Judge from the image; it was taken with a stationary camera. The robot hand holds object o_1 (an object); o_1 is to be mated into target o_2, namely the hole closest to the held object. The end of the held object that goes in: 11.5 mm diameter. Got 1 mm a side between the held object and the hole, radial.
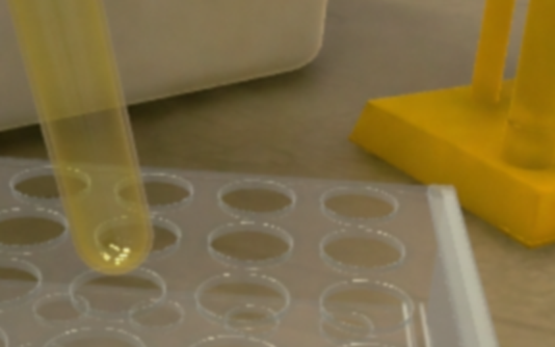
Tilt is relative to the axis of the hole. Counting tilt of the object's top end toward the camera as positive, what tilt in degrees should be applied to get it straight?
3.6°
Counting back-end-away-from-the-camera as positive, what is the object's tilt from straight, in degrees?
3.6 degrees
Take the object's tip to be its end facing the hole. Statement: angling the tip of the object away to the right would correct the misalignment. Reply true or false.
false
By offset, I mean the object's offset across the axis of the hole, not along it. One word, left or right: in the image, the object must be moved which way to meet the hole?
left
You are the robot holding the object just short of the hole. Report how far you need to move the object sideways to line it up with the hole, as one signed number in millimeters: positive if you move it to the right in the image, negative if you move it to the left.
-1 mm
